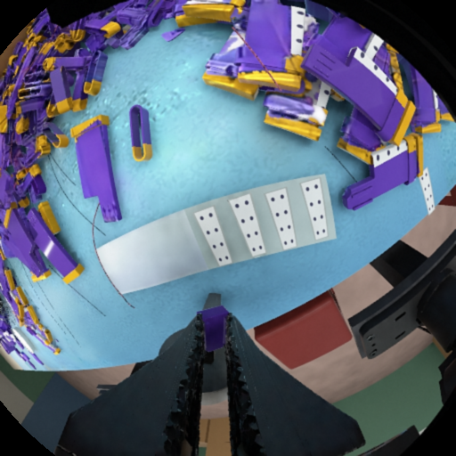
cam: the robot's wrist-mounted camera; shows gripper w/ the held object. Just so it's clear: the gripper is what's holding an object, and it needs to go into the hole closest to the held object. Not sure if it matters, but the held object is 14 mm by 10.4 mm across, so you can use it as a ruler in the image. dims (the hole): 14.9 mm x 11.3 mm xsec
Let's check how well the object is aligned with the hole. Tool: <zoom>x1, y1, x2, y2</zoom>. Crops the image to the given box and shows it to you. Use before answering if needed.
<zoom>160, 300, 260, 400</zoom>
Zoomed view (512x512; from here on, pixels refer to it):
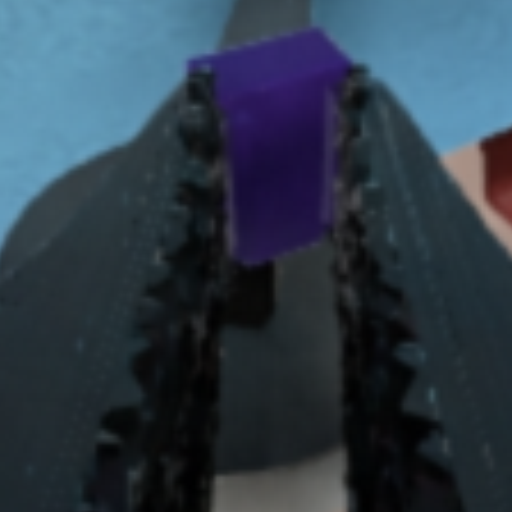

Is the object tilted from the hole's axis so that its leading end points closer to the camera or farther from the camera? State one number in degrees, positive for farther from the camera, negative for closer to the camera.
-5

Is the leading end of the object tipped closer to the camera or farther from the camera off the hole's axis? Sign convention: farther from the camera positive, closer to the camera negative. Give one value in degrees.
-5

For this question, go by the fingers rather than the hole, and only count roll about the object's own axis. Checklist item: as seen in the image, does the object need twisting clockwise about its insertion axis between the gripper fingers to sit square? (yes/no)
Yes

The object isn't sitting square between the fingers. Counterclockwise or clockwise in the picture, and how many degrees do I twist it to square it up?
Clockwise, 27°

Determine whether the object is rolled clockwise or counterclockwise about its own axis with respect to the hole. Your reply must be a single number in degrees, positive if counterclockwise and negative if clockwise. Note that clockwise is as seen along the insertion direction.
+33

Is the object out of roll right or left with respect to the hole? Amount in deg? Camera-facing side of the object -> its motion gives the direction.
33° right

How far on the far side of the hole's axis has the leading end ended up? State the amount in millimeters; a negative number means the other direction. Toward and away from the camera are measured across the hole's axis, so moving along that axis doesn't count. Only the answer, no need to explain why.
-3

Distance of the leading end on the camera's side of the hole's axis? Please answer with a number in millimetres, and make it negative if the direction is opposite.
+3

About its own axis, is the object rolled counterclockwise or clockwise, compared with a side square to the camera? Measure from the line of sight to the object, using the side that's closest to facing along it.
Counterclockwise

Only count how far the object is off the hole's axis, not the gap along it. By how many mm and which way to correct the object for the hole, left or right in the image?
6 mm left
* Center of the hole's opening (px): (212, 283)
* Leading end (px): (270, 236)
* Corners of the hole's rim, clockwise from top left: (157, 236), (284, 252), (272, 331), (136, 312)
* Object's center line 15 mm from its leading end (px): (269, 132)
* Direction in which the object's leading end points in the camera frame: [-0.04, 0.97, 0.23]
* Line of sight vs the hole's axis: 35°
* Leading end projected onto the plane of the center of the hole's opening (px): (271, 301)
